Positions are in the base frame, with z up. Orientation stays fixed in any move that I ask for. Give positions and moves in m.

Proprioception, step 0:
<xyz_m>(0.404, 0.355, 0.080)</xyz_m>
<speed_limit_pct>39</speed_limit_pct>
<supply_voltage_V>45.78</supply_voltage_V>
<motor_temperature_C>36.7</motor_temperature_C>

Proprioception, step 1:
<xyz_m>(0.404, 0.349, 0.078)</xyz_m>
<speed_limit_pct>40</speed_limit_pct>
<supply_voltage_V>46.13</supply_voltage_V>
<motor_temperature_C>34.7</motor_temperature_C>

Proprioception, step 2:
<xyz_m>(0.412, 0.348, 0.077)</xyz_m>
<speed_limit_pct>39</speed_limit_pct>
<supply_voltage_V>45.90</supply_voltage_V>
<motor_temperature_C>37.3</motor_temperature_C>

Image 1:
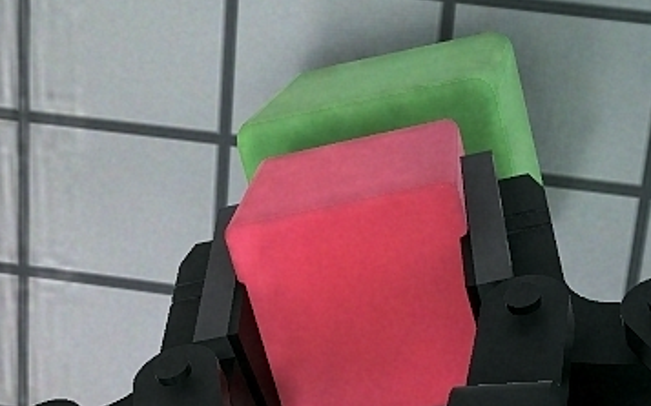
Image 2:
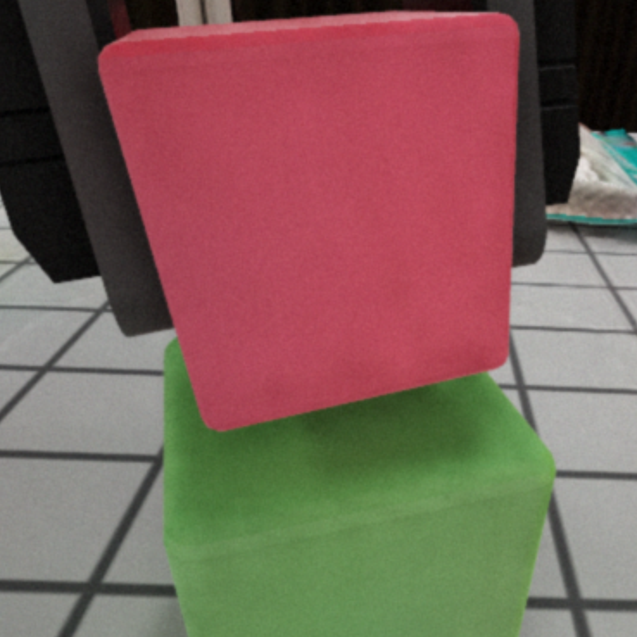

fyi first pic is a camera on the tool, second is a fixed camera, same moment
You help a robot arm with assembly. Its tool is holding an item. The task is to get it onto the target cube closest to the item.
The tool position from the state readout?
(0.412, 0.348, 0.077)
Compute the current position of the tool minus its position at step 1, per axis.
(0.008, -0.001, -0.001)
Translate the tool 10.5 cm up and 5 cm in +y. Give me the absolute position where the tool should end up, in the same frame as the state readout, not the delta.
(0.412, 0.398, 0.182)
